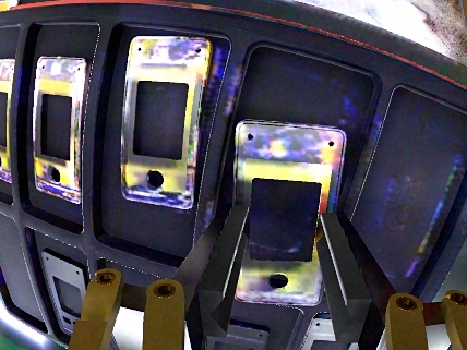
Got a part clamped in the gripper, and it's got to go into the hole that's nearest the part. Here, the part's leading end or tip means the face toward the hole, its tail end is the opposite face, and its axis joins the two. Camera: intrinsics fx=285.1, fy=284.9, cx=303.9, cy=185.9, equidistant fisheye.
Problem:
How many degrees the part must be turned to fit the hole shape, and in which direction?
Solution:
9° clockwise
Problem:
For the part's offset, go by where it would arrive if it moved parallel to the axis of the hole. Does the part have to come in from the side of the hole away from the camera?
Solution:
Yes
